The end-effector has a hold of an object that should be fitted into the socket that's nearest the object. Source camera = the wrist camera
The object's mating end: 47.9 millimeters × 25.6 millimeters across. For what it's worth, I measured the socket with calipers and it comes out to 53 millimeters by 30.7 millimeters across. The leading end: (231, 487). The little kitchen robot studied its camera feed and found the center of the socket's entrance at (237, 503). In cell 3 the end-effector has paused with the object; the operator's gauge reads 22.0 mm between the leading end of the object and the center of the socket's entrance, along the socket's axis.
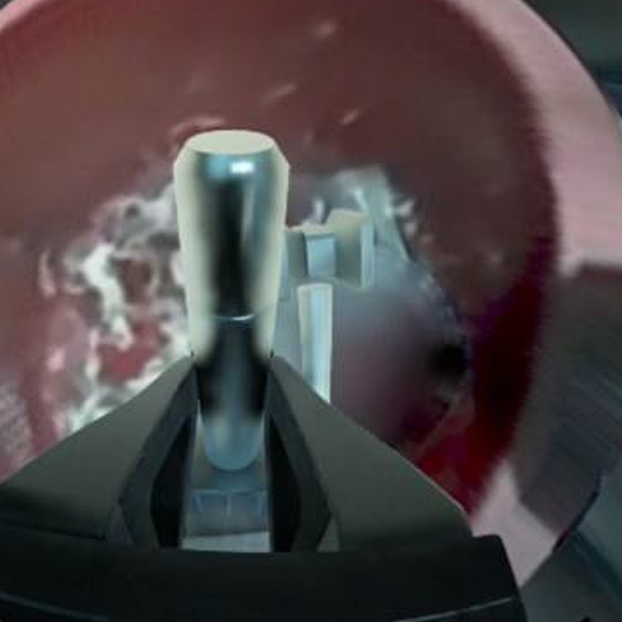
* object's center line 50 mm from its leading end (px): (231, 428)
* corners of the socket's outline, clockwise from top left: (180, 477), (287, 469), (296, 528), (183, 538)
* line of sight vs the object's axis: 22 deg
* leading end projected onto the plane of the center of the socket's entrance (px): (230, 502)
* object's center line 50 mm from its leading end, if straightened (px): (234, 436)
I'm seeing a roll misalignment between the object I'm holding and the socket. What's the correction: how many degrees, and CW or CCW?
9° CCW
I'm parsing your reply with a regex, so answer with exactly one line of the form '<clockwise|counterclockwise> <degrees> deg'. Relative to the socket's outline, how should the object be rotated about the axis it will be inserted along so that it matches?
counterclockwise 9 deg
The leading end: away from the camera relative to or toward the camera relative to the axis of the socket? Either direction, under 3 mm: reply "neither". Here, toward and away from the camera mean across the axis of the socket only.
neither
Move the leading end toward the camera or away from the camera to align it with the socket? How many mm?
toward, 0.2 mm
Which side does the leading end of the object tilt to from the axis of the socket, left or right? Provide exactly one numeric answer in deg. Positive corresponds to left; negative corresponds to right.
-1
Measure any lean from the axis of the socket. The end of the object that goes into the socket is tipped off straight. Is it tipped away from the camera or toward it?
toward
